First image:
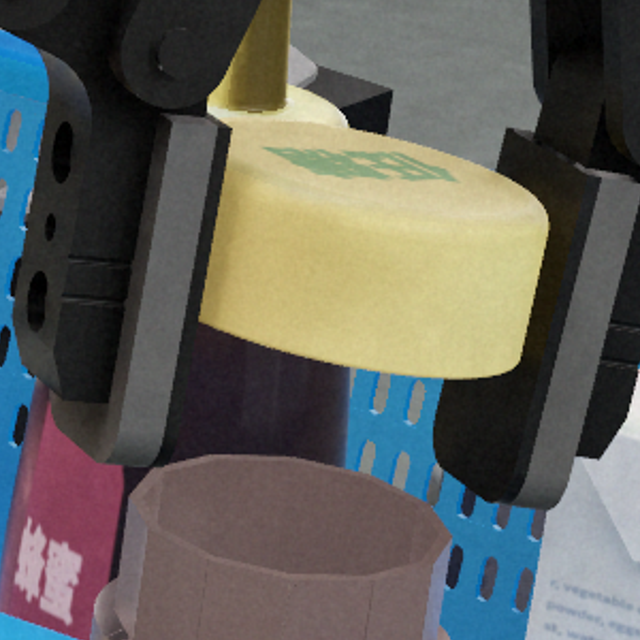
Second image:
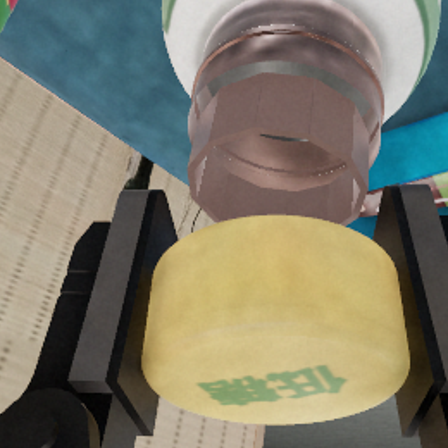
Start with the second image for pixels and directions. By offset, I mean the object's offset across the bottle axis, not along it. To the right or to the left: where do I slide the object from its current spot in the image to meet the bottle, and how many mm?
To the left, 2 mm
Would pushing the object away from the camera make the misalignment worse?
No
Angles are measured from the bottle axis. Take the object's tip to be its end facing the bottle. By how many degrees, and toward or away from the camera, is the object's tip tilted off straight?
5.0 degrees, away from the camera.
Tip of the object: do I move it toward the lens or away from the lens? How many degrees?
Toward the lens, 5.0°
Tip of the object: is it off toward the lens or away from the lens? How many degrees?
Away from the lens, 5.0°
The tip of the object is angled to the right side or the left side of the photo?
It is angled to the left side.
